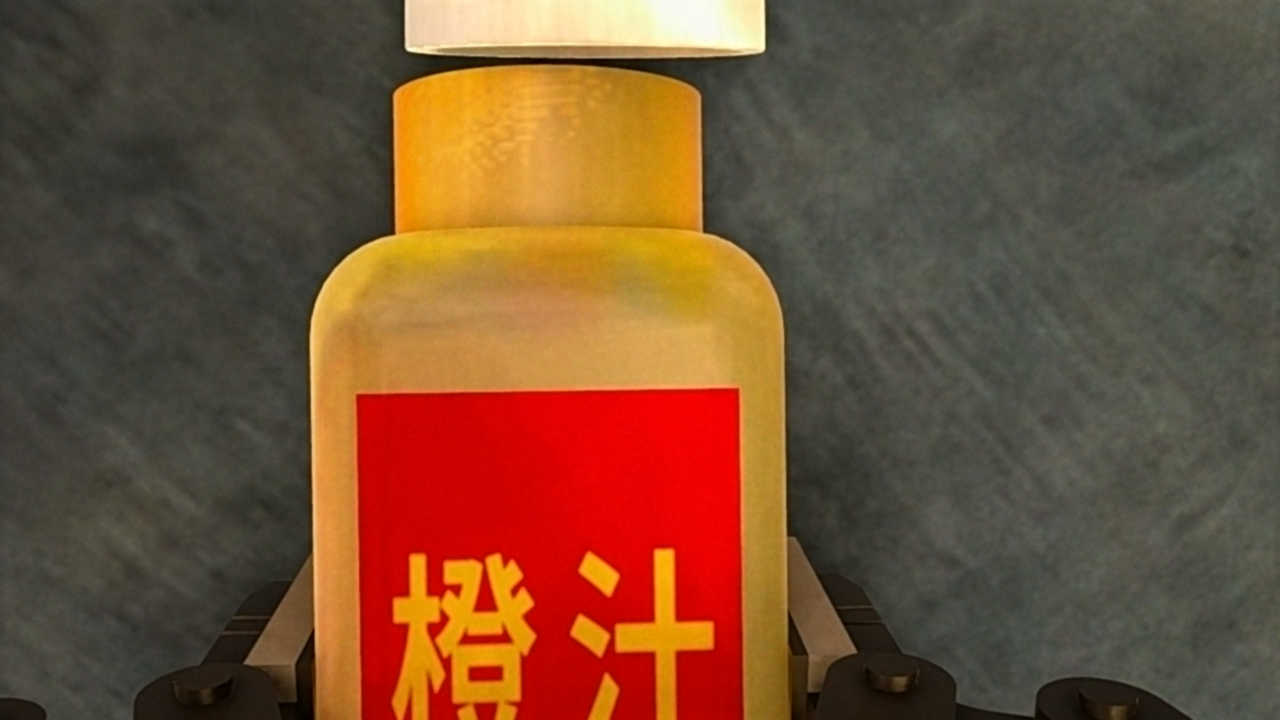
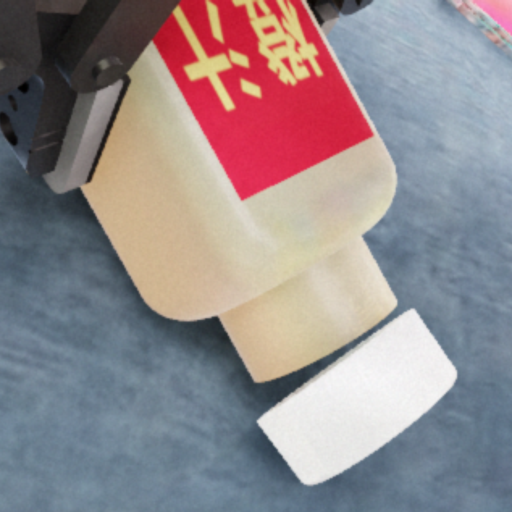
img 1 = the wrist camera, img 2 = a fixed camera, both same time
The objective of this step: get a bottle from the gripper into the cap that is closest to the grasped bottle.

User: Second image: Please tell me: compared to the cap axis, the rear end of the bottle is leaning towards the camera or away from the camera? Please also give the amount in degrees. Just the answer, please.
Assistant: 10° towards
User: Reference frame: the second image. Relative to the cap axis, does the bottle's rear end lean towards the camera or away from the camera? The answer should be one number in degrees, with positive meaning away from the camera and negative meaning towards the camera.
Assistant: -10
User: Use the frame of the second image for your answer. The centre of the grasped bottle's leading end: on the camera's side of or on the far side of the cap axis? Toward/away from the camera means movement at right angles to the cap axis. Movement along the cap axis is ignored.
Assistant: Far side
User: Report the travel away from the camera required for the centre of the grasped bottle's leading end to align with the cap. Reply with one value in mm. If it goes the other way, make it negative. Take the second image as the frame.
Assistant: -5.7
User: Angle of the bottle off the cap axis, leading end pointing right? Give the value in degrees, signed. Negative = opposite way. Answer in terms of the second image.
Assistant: -7
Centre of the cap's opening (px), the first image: (586, 51)
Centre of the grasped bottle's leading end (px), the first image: (548, 100)
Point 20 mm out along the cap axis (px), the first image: (587, 231)
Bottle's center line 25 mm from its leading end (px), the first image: (551, 317)
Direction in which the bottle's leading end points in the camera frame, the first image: [-0.01, -1.00, -0.01]
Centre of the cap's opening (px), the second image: (335, 364)
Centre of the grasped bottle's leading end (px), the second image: (324, 339)
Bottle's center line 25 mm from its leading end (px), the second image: (268, 237)
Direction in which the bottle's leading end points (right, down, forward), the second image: [0.48, 0.87, 0.04]
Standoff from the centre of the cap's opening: 5.3 mm
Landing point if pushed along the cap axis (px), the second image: (339, 360)
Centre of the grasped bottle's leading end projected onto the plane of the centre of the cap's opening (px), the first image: (547, 53)
